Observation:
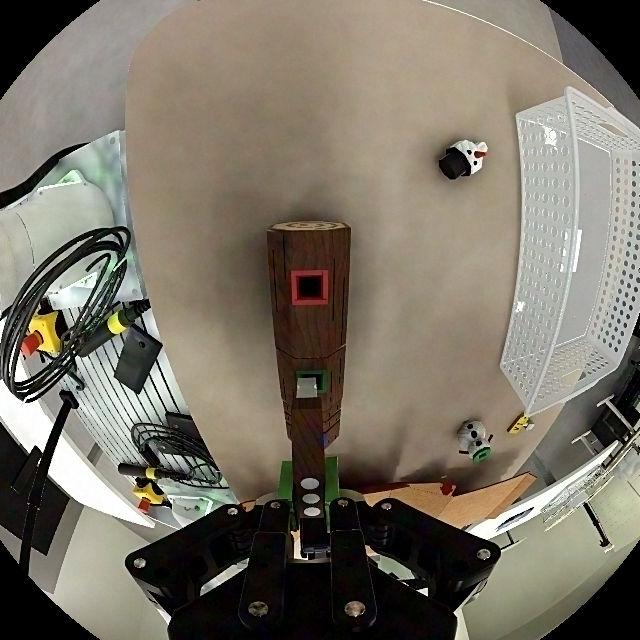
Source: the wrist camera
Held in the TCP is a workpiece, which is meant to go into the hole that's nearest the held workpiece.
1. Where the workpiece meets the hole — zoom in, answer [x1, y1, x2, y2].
[250, 350, 360, 460]
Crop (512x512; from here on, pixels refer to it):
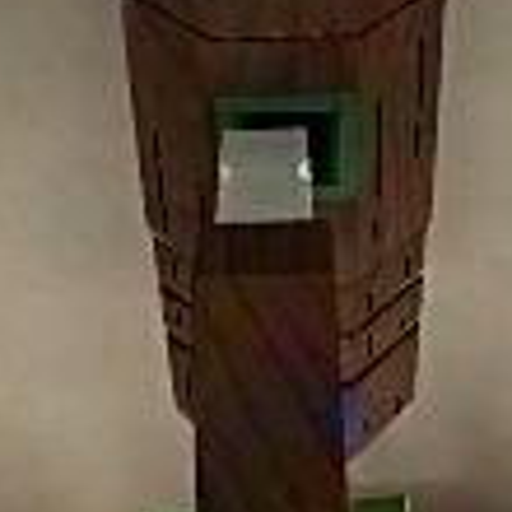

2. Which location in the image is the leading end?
(266, 154)

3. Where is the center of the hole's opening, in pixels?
(288, 150)

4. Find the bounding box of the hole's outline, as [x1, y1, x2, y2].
[239, 112, 334, 185]

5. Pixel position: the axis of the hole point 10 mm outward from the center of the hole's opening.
(290, 194)

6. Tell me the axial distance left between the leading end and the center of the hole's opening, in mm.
5 mm

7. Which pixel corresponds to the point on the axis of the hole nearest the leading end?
(289, 172)

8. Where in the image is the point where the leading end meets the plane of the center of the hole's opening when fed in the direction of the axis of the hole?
(265, 132)

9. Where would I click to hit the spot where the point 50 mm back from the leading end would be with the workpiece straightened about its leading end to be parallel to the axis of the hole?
(275, 429)

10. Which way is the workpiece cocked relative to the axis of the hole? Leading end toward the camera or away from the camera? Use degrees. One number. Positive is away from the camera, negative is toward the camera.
13

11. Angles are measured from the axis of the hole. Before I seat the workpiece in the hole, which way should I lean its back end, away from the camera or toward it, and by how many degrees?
Away from the camera, by 13 degrees.

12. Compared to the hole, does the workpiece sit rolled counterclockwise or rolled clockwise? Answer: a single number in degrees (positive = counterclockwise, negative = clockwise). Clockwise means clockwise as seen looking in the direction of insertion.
1

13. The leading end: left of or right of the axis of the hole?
Left

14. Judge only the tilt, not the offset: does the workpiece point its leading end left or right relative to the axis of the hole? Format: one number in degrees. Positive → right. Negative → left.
1

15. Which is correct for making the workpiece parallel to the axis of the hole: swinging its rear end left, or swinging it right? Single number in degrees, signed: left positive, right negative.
-1

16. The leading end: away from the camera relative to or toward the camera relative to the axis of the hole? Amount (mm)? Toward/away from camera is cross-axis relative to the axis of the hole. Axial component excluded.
Toward, 4 mm

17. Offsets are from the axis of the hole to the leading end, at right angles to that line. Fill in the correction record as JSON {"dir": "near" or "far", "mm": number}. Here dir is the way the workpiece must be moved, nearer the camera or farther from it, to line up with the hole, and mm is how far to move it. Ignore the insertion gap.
{"dir": "far", "mm": 4}
